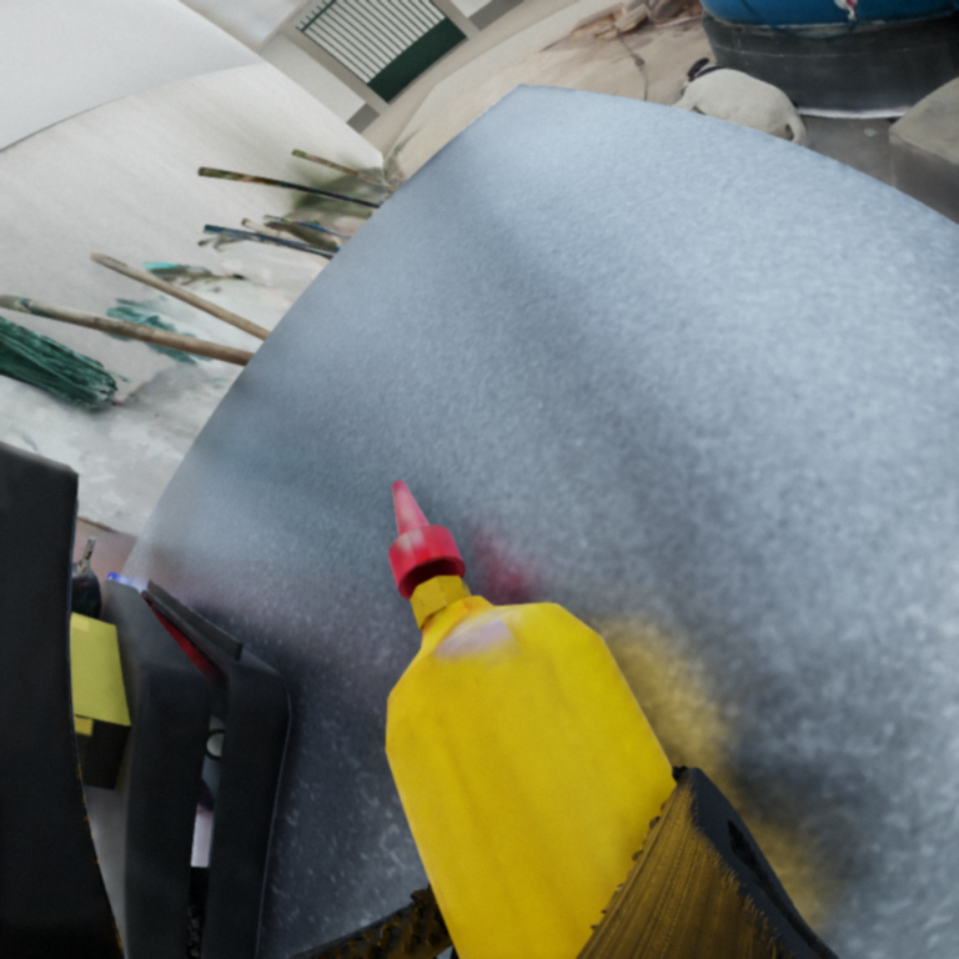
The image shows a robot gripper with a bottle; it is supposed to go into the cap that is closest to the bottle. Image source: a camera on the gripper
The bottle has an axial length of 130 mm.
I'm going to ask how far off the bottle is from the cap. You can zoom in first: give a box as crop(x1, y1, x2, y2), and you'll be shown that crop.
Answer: crop(280, 470, 590, 780)
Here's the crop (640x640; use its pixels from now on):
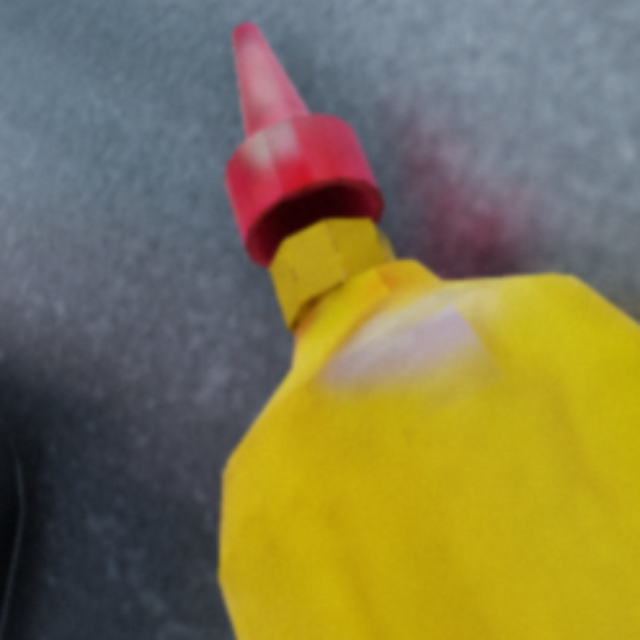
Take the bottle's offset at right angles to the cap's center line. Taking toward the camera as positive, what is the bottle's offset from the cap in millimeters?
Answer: 2.0 mm
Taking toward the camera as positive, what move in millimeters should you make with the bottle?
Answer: -2.0 mm
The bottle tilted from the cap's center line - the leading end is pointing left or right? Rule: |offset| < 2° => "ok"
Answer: ok
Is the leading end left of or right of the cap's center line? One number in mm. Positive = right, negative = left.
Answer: 0.4
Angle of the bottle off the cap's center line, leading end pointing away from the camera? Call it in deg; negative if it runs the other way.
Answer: 1
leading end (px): (328, 253)
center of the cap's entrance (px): (314, 225)
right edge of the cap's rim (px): (375, 203)
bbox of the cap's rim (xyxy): [252, 184, 375, 262]
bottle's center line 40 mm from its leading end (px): (438, 546)
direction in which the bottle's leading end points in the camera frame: [-0.33, -0.66, 0.68]
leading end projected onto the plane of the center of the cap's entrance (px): (315, 216)
